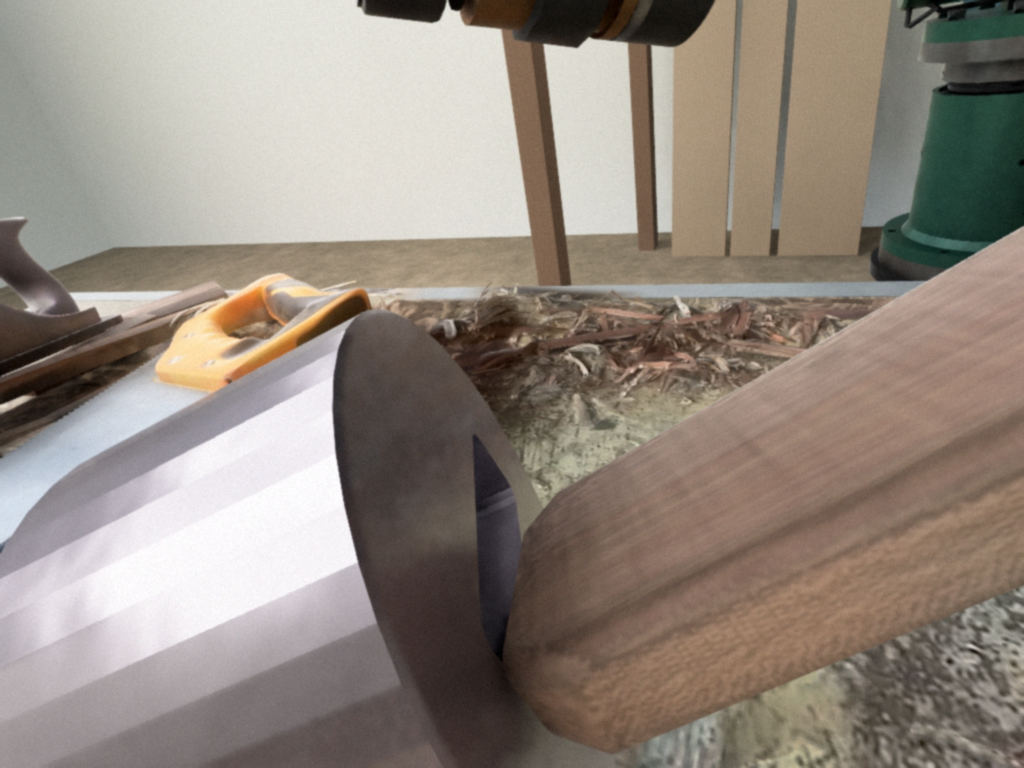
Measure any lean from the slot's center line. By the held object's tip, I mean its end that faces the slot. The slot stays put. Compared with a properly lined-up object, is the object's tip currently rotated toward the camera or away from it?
The tip is rotated 7° away from the camera.

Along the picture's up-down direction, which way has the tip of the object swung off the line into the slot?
Downward

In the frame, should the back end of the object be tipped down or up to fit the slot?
down

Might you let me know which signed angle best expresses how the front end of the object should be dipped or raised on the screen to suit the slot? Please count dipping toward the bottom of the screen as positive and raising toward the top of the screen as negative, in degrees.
-5°

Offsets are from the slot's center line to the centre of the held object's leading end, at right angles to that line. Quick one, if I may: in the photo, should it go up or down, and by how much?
Up, 12.9 mm

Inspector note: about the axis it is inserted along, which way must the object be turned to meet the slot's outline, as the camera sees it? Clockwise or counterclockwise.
counterclockwise

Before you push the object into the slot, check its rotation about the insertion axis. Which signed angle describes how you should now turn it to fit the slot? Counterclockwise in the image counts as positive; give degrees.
+17°

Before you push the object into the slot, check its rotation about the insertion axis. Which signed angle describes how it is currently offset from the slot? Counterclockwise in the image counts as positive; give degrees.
-17°

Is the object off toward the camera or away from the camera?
toward the camera

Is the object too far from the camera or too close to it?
Too close to the camera, by 1.9 mm.

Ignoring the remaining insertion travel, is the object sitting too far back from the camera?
No.
